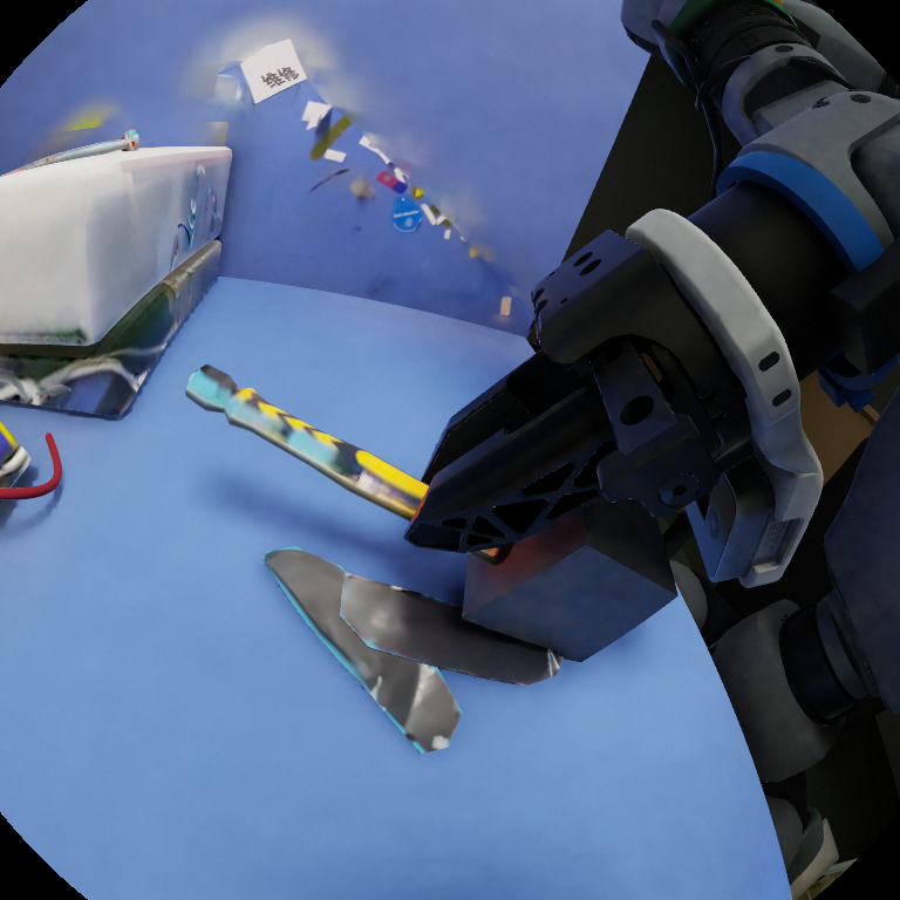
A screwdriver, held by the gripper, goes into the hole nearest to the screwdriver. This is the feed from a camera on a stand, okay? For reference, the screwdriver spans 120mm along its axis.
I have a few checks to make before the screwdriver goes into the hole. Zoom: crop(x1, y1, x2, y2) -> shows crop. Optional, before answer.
crop(340, 380, 620, 660)
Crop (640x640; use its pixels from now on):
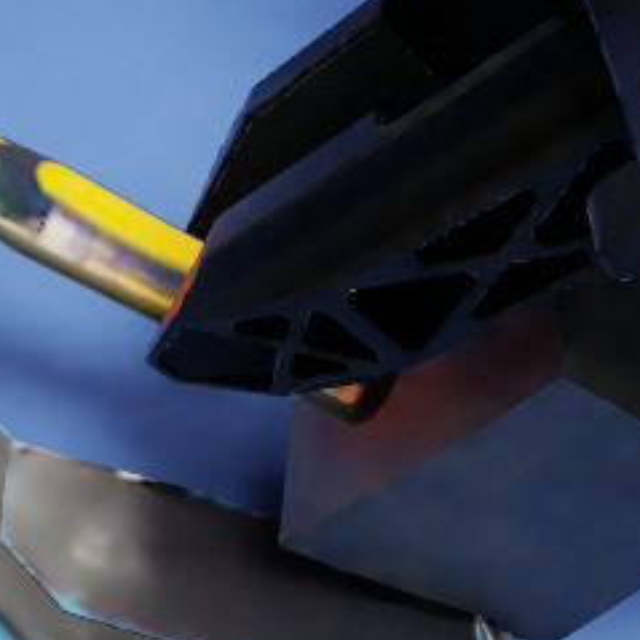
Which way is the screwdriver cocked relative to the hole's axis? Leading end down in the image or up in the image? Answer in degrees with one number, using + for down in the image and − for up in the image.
-1
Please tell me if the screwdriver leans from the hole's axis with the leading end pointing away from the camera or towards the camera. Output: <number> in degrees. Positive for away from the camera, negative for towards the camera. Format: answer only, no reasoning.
-2
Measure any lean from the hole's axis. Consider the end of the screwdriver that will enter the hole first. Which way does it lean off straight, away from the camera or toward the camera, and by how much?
Toward the camera, 2°
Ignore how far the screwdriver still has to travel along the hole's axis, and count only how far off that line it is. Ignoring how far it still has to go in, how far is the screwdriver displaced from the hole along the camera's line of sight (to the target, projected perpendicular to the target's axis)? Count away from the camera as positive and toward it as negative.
+1.9 mm
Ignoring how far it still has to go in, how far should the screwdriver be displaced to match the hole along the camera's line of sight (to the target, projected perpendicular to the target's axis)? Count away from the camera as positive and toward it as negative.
-1.9 mm
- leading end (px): x=351, y=367
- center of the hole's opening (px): x=367, y=362
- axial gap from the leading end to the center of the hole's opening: 1.2 mm
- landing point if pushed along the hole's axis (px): x=356, y=370
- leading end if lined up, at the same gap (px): x=362, y=359
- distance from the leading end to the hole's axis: 2.8 mm
